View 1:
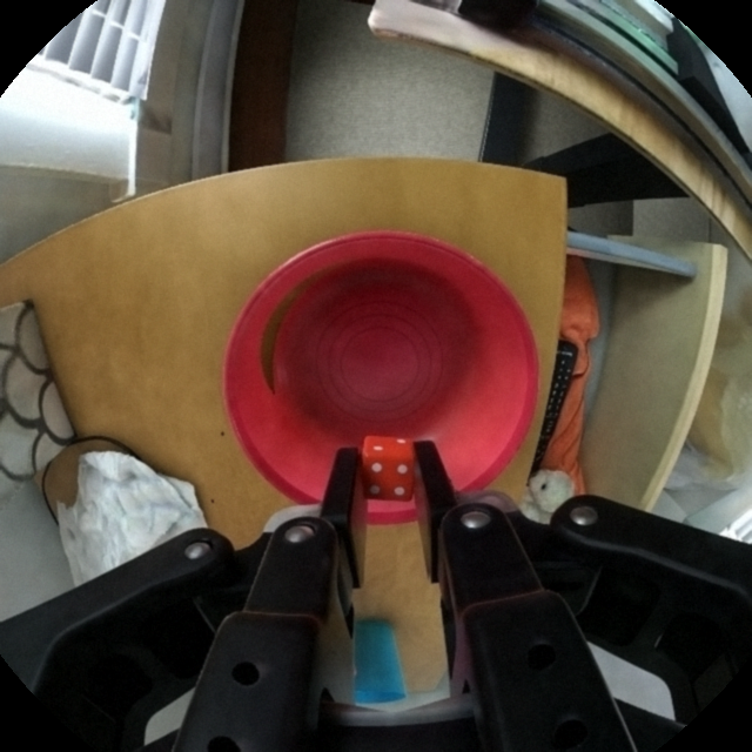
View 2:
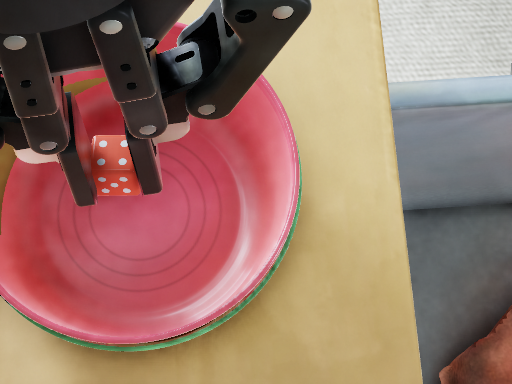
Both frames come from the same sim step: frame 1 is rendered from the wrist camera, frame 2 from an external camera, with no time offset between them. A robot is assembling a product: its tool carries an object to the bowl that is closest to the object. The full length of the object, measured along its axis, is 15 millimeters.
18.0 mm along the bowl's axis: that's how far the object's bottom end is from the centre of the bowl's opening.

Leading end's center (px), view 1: [387, 457]
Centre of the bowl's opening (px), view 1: [385, 409]
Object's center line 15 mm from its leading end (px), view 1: [388, 479]
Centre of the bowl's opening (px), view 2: [126, 172]
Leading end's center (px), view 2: [120, 177]
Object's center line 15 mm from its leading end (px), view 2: [113, 153]
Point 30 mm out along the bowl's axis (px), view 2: [116, 141]
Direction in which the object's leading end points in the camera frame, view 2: [0.07, 0.53, 0.85]
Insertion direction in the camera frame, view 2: [0.02, 0.32, 0.95]
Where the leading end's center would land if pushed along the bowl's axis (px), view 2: [126, 195]
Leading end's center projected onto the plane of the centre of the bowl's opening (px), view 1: [384, 428]
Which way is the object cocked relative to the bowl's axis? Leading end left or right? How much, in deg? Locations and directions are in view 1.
Right, 1°
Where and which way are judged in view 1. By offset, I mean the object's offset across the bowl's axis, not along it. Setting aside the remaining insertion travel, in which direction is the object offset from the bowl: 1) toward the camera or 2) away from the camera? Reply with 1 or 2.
2
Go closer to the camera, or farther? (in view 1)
Closer.
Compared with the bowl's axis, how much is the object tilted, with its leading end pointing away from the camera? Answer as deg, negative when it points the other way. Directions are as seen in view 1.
13
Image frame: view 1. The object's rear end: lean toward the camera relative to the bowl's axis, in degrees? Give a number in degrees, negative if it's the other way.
13
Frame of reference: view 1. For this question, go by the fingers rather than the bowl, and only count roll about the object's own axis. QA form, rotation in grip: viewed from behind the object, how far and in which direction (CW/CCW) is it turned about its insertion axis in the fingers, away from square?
10° CW
